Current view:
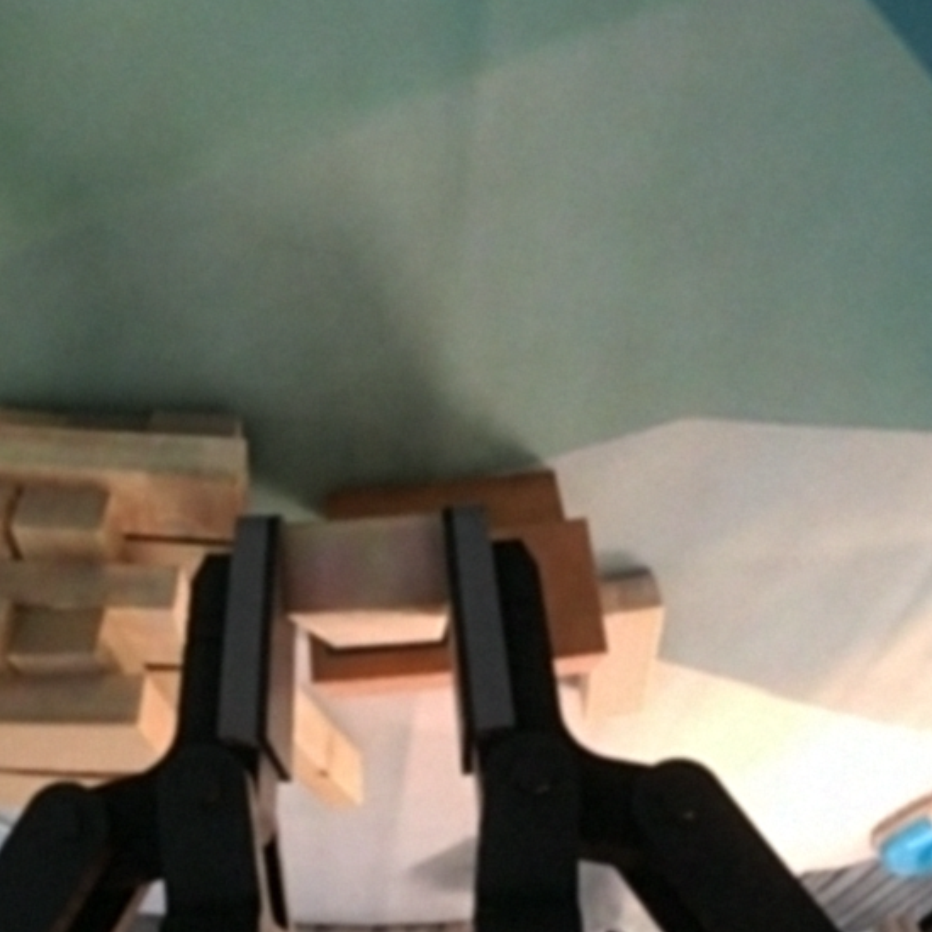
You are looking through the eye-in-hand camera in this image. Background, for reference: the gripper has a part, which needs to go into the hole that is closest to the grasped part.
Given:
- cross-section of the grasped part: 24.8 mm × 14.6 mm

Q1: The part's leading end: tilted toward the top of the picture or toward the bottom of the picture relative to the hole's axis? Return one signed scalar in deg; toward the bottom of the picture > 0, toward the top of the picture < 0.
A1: -5

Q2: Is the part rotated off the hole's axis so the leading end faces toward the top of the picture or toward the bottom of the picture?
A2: Up

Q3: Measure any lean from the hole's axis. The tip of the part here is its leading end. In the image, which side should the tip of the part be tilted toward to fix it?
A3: Right

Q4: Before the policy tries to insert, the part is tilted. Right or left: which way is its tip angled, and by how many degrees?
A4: Left, 3 degrees

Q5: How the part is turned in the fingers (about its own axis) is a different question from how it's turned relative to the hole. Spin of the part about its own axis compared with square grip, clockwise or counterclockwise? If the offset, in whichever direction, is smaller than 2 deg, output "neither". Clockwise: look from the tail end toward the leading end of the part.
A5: neither
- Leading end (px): (385, 612)
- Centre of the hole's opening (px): (389, 613)
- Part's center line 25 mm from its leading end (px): (379, 600)
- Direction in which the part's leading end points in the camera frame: [0.00, 0.44, 0.90]

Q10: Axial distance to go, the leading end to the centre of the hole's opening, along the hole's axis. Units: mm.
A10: Can't tell exactly when looking along the axis: roughly 0 to 20 mm. A side view would help.
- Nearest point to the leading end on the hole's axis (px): (388, 611)
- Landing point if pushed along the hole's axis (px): (386, 614)
